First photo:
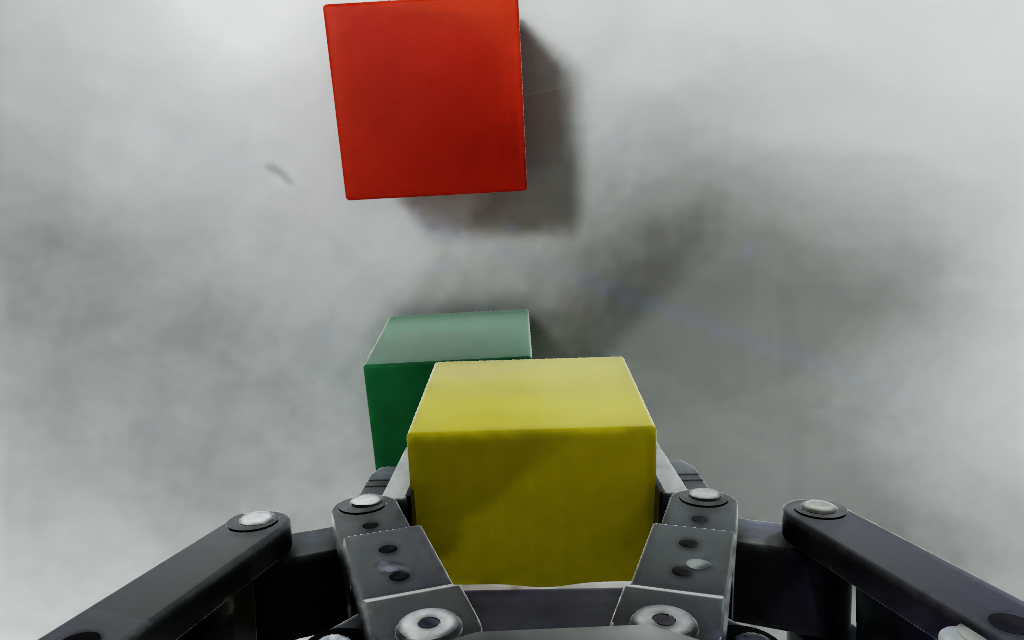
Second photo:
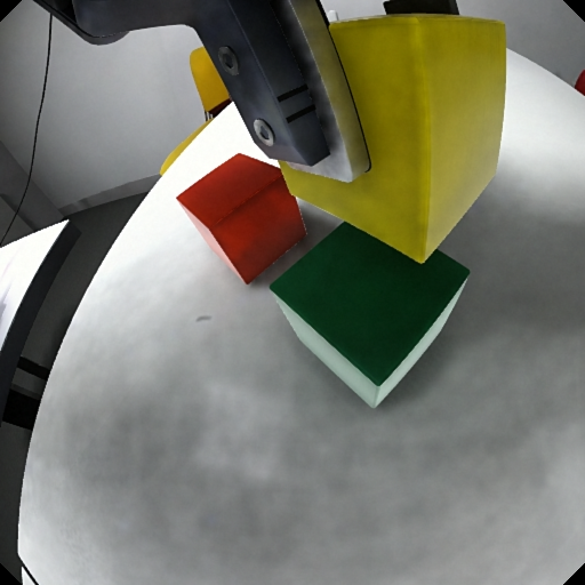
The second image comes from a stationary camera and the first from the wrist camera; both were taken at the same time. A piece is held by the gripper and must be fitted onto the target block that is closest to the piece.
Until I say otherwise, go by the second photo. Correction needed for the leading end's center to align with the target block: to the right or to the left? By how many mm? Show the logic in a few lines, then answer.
Leading end at (396, 179), target block at (371, 277)
Gap along the axis ≈ 21.1 mm
Pushed straight on, it lands at (395, 226)
Its miss has a component of 22.8 px to the right
Scale that way ≈ 2.89 px/mm
Offset = 22.8 / 2.89 = 7.9 mm
=> 7.9 mm left
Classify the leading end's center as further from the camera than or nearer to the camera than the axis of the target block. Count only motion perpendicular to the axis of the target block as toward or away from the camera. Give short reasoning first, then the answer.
The second photo: leading end at (396, 179), target block at (371, 277)
The first photo: leading end at (531, 446), target block at (453, 438)
Let g be the gap along the axis, d the offset away from the second photo's camera, and s the offset to the right in the second photo
s ≈ 7.9 mm
In the second photo it looks 30.2 mm out along the axis: 0.56 g + 0.82 d - 0.07 s = 30.2
In the first photo it looks -1.1 mm out along the axis: 0.45 g - 0.67 d + 0.59 s = -1.1
Solving: g = 21.3 mm, d = 22.9 mm
=> further
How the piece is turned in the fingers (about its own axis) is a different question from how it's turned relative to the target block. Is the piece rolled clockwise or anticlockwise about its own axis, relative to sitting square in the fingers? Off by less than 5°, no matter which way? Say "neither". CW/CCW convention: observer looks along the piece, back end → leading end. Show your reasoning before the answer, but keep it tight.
Across its leading end, its midline runs from (340, 160) to (468, 211)
Square in the fingers, that would run from (340, 159) to (468, 211)
So it's rolled about 0°
=> neither
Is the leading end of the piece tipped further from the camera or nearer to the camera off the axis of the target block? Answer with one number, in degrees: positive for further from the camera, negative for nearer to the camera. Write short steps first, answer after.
Leading end at (396, 179)
30 mm back along its center line: (386, 87)
If it were straight, that would be at (393, 87)
The difference has a component of 1.0 px further from the camera
At about 1.09 px/mm, that's 1.0 / 1.09 = 0.9 mm
Its back end leans asin(0.9 / 30) = 2° that way, so its leading end points nearer to the camera
=> -2
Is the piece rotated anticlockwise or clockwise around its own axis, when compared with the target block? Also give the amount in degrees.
1° clockwise
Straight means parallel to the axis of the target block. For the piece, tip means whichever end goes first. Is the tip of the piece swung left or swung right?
It's swung right.
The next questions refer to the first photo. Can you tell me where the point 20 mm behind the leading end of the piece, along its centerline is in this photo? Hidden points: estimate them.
(532, 479)
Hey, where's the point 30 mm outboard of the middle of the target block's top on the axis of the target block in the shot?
(445, 490)
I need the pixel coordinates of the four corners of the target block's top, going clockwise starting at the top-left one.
(361, 365), (532, 356), (540, 507), (380, 514)
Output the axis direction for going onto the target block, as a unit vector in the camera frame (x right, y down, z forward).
[0.00, -0.30, 0.95]
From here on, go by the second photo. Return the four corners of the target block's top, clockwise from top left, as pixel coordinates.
(266, 285), (361, 204), (472, 269), (379, 388)
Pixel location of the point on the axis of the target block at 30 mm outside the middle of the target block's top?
(368, 205)
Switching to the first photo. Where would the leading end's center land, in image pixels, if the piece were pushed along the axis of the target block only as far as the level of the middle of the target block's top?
(529, 413)
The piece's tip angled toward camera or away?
away
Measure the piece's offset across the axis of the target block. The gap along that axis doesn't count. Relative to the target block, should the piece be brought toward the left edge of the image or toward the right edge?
It should be brought toward the left edge.
